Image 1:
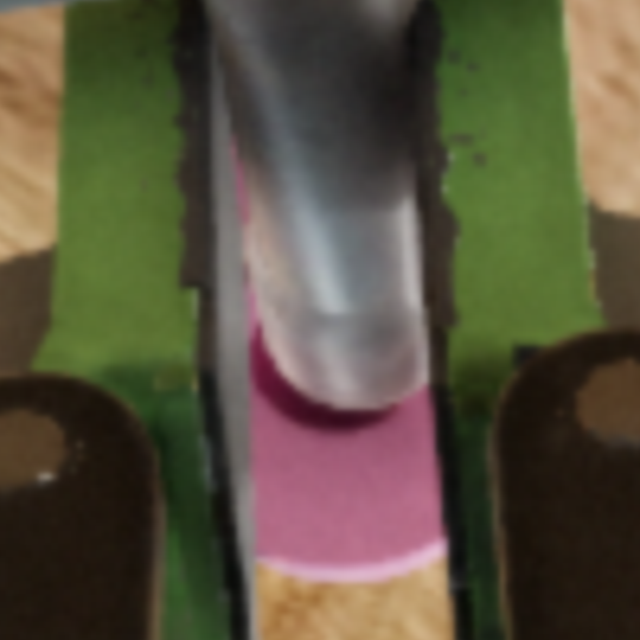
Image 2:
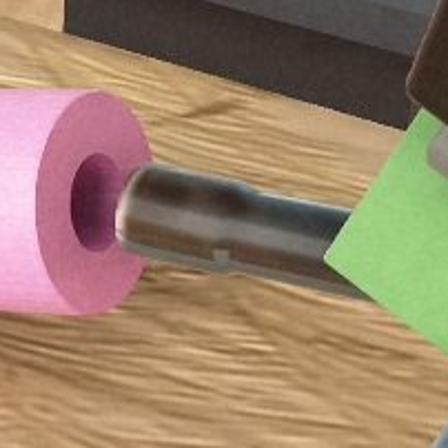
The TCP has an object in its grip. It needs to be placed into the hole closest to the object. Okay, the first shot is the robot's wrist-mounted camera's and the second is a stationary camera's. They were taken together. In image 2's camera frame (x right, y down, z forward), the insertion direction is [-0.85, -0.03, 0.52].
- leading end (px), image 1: (358, 314)
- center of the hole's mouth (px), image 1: (336, 327)
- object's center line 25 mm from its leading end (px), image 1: (343, 198)
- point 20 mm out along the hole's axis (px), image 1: (332, 293)
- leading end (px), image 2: (137, 207)
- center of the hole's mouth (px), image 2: (97, 202)
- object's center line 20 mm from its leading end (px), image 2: (253, 232)
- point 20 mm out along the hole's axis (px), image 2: (208, 206)
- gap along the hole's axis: 8 mm
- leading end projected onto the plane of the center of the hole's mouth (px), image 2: (91, 206)
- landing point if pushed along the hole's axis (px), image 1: (359, 327)
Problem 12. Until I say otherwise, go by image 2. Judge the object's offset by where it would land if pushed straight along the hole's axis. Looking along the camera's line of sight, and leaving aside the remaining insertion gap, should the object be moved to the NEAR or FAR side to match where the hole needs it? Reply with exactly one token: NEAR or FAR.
FAR
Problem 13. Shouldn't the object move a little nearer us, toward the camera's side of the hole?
No
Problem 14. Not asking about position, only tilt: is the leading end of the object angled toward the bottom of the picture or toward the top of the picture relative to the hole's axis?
up
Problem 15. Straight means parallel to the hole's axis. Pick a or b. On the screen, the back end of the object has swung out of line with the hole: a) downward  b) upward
a
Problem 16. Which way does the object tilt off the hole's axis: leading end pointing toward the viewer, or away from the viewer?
toward
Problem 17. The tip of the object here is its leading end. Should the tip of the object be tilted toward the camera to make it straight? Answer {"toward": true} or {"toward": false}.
{"toward": false}
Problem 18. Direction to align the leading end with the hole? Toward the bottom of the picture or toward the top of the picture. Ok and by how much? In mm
1 mm up
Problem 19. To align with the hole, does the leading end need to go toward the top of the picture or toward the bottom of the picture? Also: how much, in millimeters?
1 mm up
